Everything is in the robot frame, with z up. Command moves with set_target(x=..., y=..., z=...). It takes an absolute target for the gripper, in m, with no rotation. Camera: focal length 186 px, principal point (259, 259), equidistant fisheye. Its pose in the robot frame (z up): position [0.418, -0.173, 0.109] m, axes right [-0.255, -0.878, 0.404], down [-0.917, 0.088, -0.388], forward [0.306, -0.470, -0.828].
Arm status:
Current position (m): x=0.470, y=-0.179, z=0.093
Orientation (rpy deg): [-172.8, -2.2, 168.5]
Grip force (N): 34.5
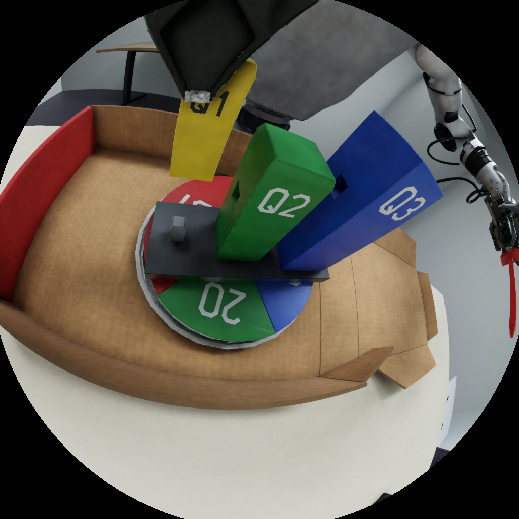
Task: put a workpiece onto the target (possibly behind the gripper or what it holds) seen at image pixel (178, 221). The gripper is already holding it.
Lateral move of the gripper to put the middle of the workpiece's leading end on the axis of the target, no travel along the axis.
set_target(x=0.464, y=-0.176, z=0.093)
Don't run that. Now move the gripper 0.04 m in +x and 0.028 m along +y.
set_target(x=0.510, y=-0.151, z=0.093)
